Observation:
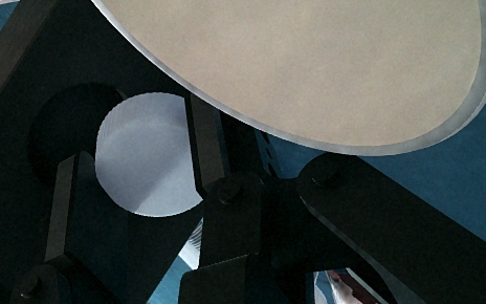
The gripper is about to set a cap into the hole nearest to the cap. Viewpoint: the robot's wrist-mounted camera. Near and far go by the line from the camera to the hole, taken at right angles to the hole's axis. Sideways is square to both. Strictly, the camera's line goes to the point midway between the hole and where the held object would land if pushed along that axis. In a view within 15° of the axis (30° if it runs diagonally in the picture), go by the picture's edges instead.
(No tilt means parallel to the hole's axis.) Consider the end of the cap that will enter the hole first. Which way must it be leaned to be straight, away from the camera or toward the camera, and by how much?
Toward the camera, 12°
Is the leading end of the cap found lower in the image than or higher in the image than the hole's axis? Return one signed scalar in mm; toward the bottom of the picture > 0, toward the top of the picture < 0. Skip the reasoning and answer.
-11
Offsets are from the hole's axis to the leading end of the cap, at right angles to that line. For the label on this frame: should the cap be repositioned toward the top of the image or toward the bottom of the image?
Bottom
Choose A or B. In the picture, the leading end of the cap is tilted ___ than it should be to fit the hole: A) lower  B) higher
B
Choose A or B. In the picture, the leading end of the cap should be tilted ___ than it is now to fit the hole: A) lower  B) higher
A
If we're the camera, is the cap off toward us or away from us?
away from us
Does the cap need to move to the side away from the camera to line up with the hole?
No
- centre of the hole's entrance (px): [86, 141]
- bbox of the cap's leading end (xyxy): [97, 91, 217, 192]
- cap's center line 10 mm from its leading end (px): [157, 166]
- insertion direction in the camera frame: [-0.49, -0.36, 0.79]
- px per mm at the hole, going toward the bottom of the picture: 3.6
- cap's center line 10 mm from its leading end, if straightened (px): [175, 157]
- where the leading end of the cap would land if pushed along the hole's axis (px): [127, 123]
